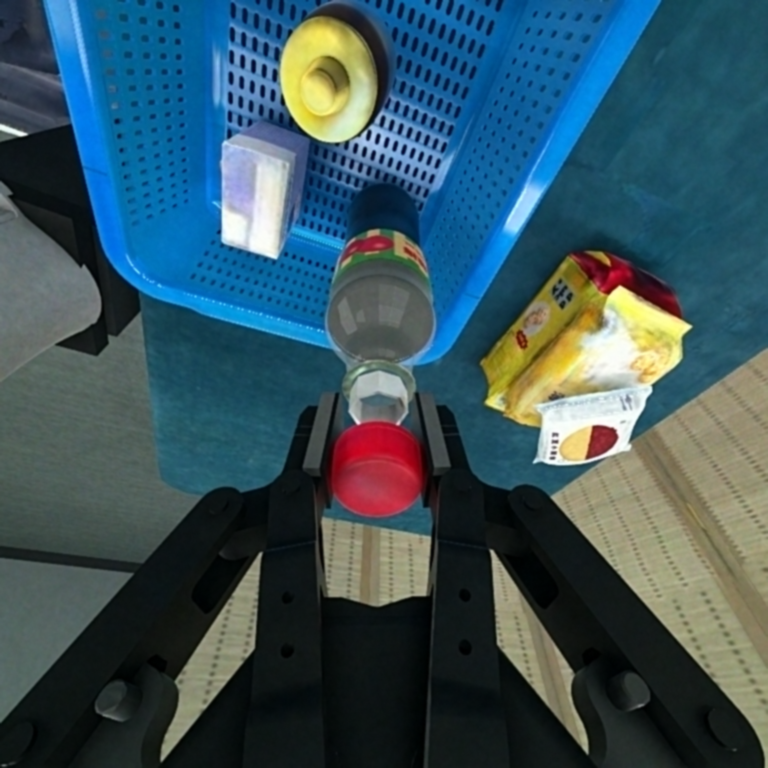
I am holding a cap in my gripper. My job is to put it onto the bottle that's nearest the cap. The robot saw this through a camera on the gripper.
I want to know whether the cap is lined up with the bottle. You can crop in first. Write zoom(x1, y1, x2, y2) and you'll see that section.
zoom(270, 310, 500, 540)
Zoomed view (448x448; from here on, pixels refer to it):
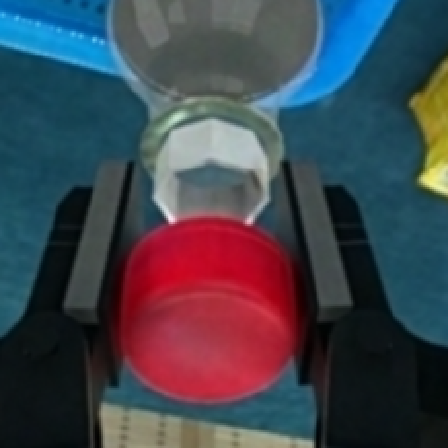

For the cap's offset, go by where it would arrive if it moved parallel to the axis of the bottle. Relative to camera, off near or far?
Near

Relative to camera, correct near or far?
Far

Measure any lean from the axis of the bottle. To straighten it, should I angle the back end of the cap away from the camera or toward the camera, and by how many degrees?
Away from the camera, 13 degrees

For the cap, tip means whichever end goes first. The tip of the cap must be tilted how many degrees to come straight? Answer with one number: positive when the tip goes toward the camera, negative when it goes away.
+13°

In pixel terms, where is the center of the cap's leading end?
(208, 282)

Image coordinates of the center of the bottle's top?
(211, 198)

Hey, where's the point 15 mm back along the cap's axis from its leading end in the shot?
(208, 345)

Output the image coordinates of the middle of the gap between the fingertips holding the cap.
(209, 214)

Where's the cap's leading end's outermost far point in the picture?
(207, 341)

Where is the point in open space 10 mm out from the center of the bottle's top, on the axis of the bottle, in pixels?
(210, 234)

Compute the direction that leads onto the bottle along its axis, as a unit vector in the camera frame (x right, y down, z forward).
[0.01, -0.70, 0.72]

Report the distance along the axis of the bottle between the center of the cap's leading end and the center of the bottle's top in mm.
26.6 mm

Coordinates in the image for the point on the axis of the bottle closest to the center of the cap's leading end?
(208, 303)

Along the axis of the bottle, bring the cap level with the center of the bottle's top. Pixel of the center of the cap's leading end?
(211, 176)

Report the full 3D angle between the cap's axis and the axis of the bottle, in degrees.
13°

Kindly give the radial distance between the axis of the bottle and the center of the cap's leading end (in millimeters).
7.1 mm
